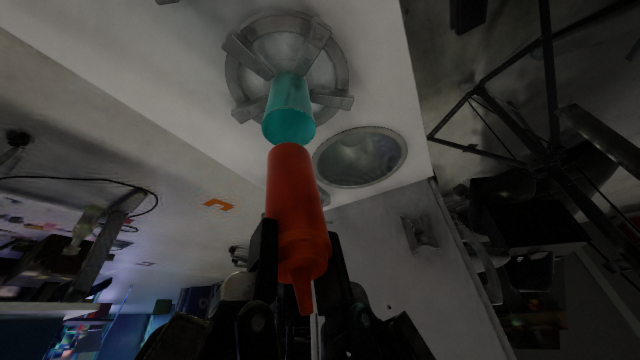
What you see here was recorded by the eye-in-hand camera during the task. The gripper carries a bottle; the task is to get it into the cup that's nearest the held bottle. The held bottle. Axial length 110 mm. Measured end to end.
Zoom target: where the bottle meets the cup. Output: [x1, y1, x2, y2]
[130, 30, 460, 360]
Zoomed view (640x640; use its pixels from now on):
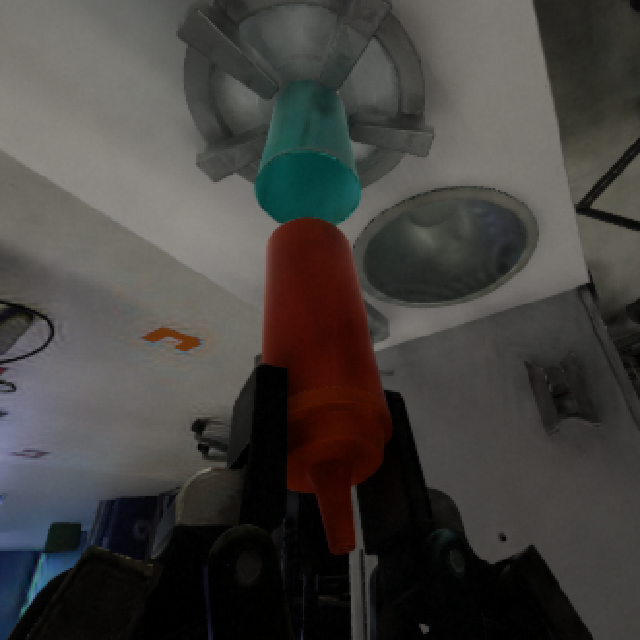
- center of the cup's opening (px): [308, 194]
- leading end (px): [308, 251]
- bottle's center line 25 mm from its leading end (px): [309, 292]
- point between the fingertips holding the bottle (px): [320, 393]
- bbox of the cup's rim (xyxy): [257, 153, 357, 229]
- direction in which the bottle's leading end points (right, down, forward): [-0.11, -0.68, 0.73]
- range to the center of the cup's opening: 19.5 cm
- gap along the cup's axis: 3.45 cm
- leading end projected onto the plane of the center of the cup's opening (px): [309, 194]

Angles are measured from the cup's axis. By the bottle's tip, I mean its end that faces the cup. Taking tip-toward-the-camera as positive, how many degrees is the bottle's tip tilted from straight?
-12.6 degrees

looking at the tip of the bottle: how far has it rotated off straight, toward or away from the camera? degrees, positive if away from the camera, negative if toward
+12.6°
